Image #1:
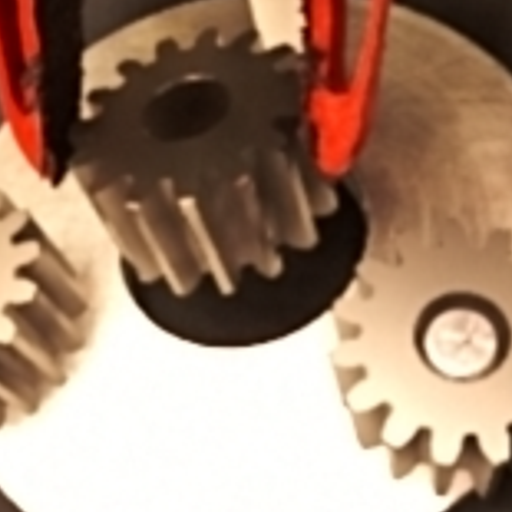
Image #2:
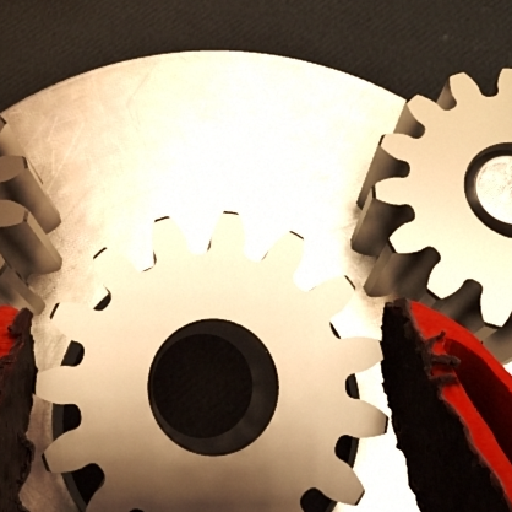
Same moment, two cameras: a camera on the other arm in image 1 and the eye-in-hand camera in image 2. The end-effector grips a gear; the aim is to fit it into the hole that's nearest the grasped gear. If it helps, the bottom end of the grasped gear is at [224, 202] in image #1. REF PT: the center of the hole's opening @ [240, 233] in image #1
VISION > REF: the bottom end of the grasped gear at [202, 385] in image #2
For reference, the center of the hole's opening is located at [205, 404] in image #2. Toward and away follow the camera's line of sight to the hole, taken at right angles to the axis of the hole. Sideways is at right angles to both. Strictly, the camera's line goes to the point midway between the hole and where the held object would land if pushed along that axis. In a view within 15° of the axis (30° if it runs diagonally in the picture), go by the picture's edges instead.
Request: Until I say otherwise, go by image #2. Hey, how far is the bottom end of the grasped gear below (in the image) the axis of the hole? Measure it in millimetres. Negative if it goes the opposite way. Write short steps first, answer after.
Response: Leading end at [202, 385], hole at [205, 404]
Gap along the axis ≈ 14.2 mm
Pushed straight in, it lands at [206, 397]
Its miss has a component of 7.0 px up in the image
Scale that way ≈ 6.28 px/mm
Offset = 7.0 / 6.28 = 1.1 mm
Final answer: -1.1

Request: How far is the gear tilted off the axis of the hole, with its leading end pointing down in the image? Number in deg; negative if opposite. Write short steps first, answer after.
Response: Leading end at [202, 385]
20 mm back along its center line: [210, 385]
If it were straight, that would be at [195, 361]
The difference has a component of 23.5 px down in the image
At about 8.18 px/mm, that's 23.5 / 8.18 = 2.9 mm
Its top leans asin(2.9 / 20) = 8° that way, so its leading end points up in the image
Final answer: -8
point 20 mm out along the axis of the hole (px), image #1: [220, 181]
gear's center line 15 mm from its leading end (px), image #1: [202, 149]
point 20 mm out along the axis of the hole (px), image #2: [199, 387]
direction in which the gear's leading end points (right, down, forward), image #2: [-0.05, 0.28, 0.96]
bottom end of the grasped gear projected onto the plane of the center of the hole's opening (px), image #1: [238, 238]
